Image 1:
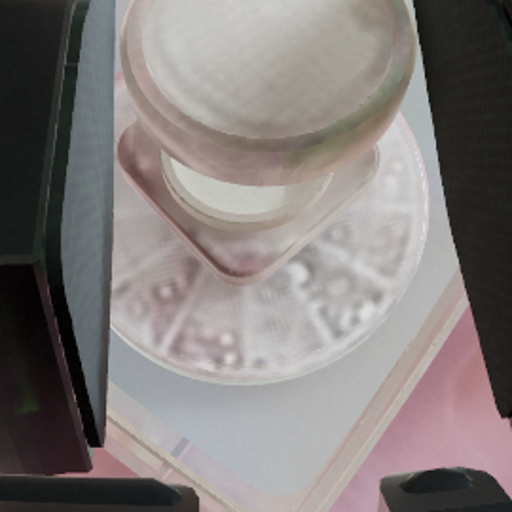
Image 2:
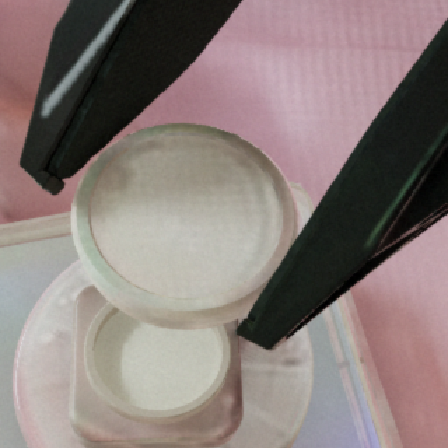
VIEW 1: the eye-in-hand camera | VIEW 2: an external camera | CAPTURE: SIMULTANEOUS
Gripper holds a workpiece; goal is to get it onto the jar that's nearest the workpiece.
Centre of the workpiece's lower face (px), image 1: (268, 63)
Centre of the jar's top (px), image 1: (249, 140)
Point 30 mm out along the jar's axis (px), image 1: (256, 41)
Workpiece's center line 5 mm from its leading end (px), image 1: (270, 38)
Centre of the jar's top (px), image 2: (158, 349)
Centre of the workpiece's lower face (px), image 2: (186, 230)
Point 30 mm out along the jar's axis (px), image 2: (162, 280)
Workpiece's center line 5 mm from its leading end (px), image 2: (186, 215)
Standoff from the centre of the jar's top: 36.2 mm
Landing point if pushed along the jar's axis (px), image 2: (176, 322)
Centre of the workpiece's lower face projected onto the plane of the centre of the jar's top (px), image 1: (256, 179)
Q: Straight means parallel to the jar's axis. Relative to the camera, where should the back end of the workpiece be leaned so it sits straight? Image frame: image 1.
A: Toward the camera
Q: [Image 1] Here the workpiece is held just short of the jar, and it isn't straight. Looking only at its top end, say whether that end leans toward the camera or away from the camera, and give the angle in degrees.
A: Away from the camera, 5°
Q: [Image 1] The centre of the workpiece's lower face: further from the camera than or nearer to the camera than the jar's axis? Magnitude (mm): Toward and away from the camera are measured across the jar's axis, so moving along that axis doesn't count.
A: 5.9 mm nearer
